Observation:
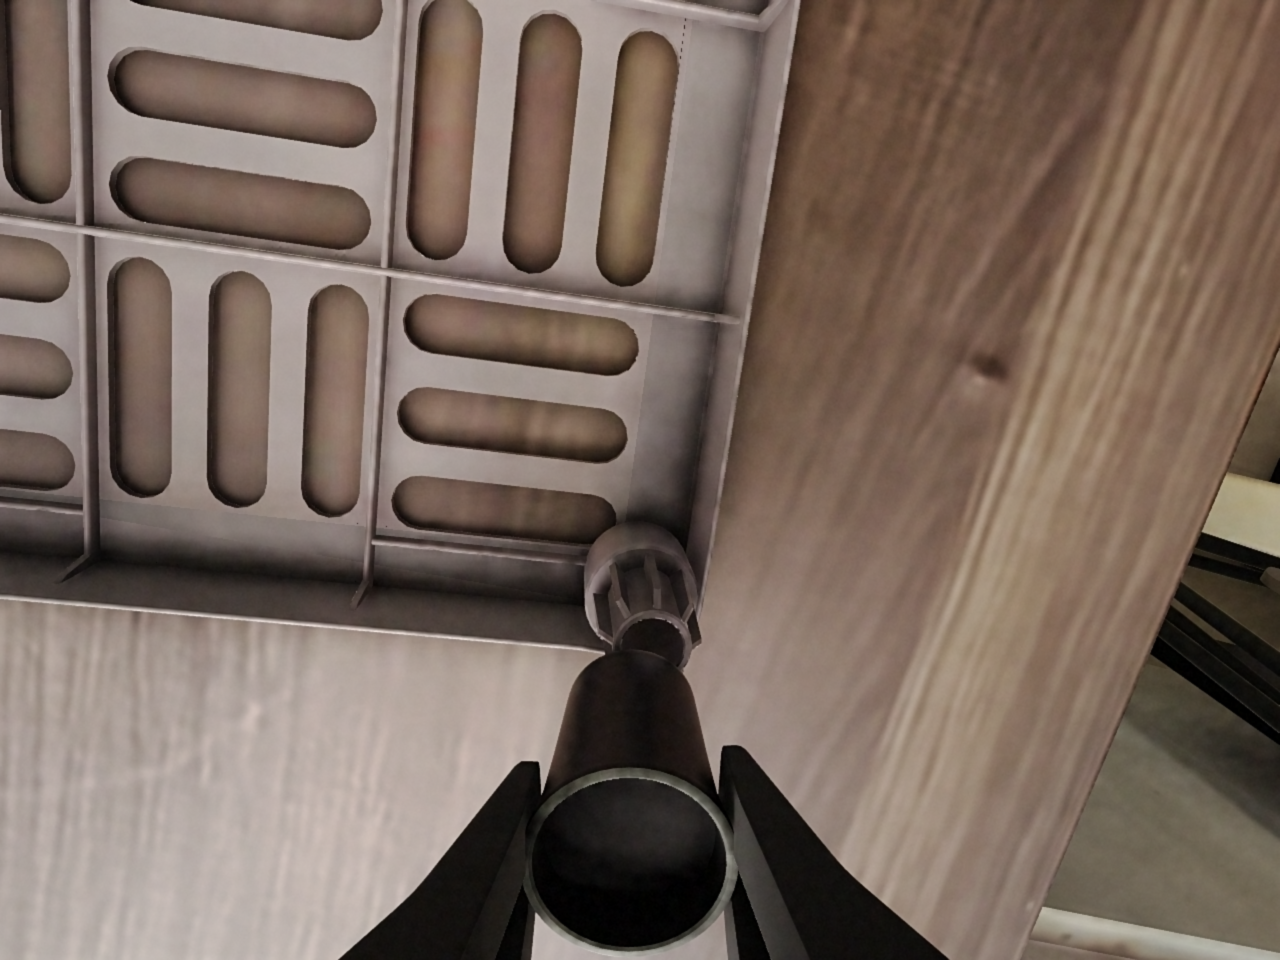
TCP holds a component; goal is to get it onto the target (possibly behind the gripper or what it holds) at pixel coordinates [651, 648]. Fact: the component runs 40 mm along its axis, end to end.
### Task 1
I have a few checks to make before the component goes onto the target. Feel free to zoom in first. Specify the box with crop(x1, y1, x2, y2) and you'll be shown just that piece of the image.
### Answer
crop(460, 550, 810, 900)
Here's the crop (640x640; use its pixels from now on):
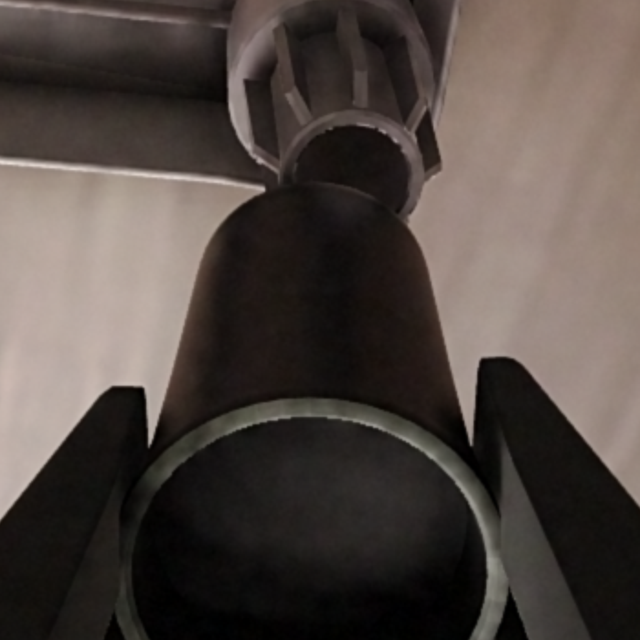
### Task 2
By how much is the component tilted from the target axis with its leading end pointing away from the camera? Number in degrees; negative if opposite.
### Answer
+1.1
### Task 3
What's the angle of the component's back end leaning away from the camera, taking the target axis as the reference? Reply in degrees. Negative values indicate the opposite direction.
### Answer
-1.1
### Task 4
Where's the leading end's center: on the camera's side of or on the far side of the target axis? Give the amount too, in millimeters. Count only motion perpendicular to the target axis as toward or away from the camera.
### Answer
9.3 mm to the far side
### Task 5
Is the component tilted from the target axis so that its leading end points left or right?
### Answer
Right
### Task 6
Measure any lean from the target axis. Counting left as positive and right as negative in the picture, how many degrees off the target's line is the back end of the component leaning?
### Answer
4.4°
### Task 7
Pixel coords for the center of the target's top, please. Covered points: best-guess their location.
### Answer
(351, 179)
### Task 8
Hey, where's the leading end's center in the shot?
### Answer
(313, 282)
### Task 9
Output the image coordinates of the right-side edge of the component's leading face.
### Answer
(427, 265)
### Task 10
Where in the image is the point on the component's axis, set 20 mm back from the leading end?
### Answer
(311, 404)
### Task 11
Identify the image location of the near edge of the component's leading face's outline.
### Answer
(294, 176)
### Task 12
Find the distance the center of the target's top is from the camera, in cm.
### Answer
13.4 cm
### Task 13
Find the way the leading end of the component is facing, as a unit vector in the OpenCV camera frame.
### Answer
[0.00, -0.21, 0.98]
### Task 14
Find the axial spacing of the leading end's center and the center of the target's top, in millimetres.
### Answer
1.4
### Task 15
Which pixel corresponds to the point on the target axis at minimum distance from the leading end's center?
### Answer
(352, 186)
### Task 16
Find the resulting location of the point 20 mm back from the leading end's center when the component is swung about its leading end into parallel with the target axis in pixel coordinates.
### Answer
(330, 405)
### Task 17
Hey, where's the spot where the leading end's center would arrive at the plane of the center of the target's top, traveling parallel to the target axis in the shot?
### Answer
(312, 275)
